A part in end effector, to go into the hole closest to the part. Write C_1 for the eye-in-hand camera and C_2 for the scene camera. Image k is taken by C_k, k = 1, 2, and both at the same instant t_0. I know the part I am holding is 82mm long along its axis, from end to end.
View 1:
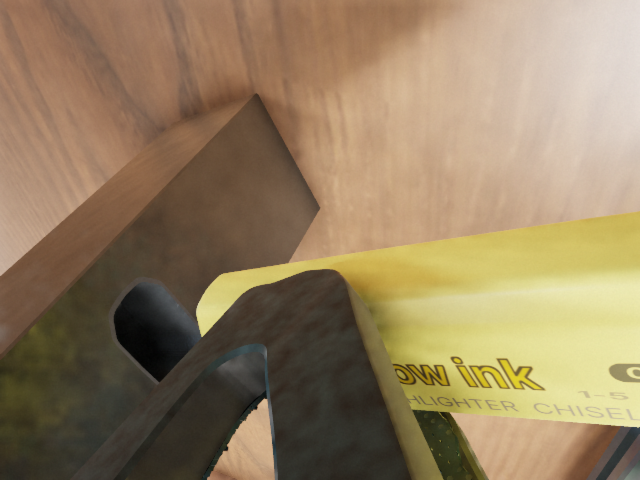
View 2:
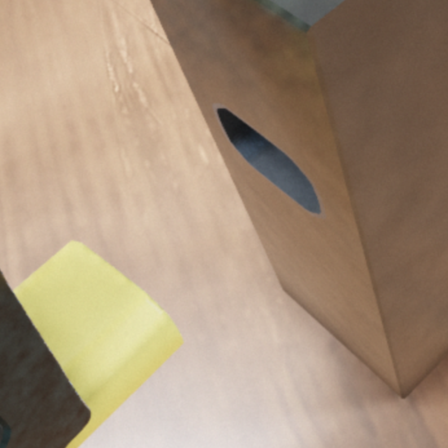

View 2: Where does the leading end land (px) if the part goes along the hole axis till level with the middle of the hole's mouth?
(283, 161)
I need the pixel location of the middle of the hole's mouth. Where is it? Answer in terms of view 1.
(163, 336)
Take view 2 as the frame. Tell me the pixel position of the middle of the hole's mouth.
(267, 160)
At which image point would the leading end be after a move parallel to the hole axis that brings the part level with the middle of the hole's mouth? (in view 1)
(135, 336)
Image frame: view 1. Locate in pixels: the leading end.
(250, 336)
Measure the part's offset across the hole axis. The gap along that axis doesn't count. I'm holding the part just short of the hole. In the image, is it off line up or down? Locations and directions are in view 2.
down
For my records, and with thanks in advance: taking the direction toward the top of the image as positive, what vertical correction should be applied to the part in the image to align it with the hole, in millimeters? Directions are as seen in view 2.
+2 mm
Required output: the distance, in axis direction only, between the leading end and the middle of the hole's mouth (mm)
32 mm
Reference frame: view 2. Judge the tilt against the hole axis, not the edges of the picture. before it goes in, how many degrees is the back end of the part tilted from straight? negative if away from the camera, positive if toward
+7.8°
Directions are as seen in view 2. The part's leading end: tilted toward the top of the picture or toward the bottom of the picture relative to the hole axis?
up
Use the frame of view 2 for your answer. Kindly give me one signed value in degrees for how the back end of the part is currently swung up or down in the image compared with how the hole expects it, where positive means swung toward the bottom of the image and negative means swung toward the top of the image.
+2.8°
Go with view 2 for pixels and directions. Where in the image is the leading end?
(127, 290)
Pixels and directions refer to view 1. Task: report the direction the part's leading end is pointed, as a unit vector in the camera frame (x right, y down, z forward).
[-0.74, 0.15, 0.65]
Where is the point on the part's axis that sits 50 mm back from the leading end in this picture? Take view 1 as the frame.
(557, 327)
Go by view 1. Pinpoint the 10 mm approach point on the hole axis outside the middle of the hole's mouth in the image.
(194, 336)
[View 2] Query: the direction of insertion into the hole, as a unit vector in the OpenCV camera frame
[0.71, -0.63, 0.31]
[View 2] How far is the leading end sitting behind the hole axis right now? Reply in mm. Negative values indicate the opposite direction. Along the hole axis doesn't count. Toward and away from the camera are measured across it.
-7
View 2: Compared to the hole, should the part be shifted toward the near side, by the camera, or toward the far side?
Toward the far side, 7 mm.
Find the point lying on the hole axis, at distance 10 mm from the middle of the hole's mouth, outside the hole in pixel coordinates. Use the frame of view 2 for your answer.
(223, 196)
